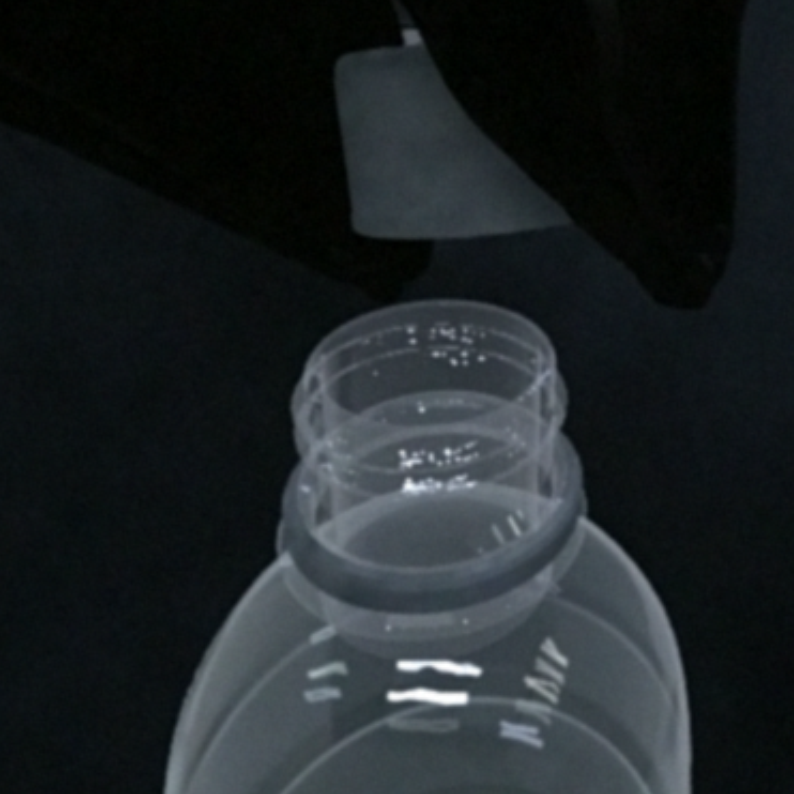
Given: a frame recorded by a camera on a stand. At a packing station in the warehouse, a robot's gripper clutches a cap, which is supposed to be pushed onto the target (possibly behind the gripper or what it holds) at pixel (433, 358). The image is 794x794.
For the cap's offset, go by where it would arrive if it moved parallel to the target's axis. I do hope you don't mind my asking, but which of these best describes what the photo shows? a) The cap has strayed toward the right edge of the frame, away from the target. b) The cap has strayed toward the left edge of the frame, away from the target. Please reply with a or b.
a

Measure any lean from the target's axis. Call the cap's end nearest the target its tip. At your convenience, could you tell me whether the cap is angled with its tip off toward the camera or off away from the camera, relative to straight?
Toward

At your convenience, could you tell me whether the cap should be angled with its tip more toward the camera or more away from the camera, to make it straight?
Away

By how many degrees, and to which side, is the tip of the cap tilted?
6° to the right

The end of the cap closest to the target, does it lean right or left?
It leans right.

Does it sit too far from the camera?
Yes.

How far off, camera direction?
2 mm too far from the camera.
